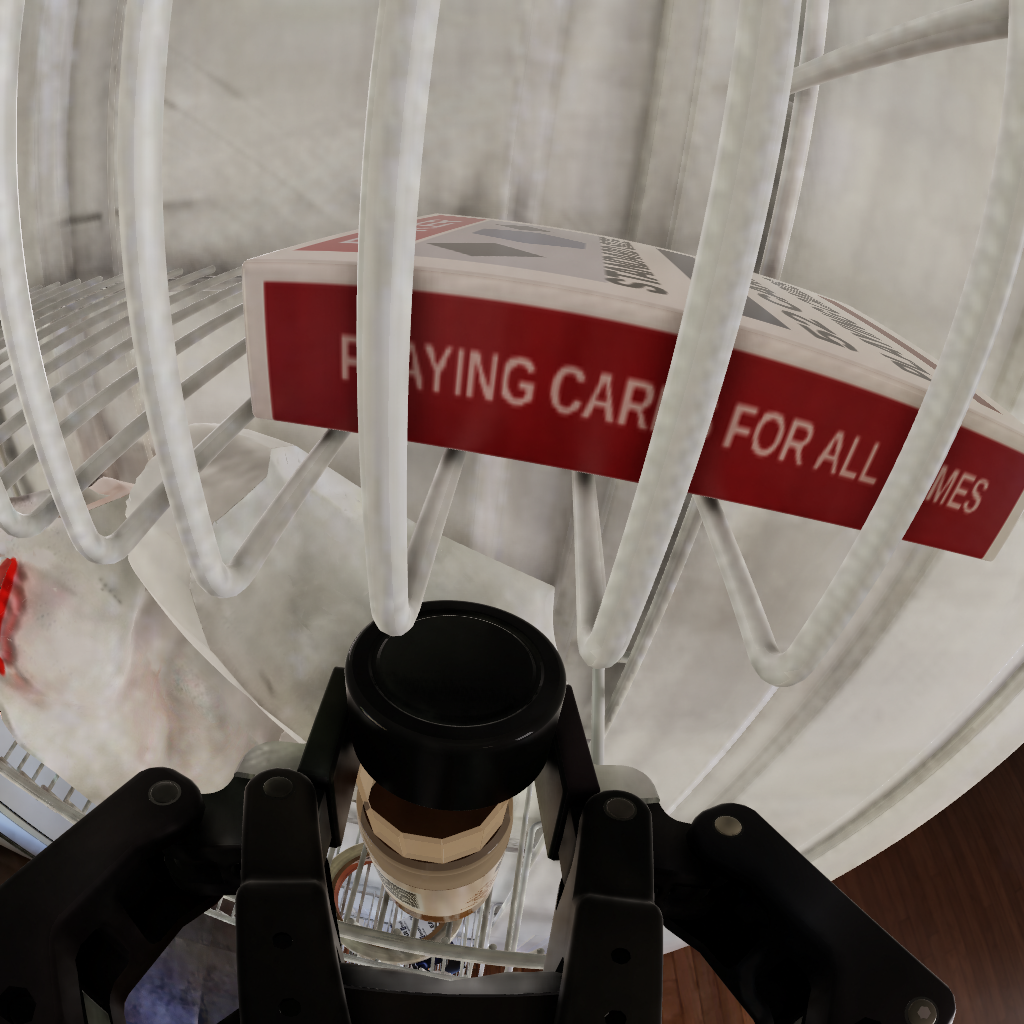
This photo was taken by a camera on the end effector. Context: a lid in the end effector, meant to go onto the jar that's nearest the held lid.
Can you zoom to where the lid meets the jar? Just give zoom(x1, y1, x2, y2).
zoom(340, 620, 680, 960)
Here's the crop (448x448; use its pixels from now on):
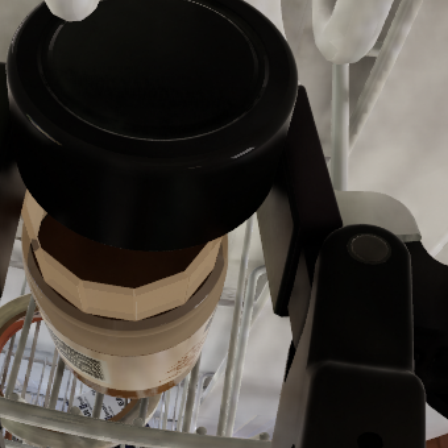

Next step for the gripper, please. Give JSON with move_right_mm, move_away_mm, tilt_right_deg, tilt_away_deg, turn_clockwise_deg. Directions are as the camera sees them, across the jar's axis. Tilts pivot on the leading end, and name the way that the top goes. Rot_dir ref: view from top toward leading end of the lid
{"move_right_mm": -3.8, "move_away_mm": -3.3, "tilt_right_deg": -1, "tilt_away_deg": -10, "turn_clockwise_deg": 0}

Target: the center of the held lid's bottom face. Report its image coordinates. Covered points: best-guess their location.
[146, 143]

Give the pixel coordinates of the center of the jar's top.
[123, 200]

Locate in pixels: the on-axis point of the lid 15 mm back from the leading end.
[151, 79]

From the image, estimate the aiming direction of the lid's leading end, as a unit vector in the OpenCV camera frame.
[-0.12, 0.90, 0.41]

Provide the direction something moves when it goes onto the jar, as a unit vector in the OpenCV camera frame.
[-0.12, 0.81, 0.57]

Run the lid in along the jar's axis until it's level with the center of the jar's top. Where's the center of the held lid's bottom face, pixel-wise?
[144, 185]

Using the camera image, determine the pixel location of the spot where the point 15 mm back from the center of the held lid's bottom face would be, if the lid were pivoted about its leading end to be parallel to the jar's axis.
[149, 92]

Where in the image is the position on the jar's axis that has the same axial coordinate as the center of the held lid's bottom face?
[123, 158]
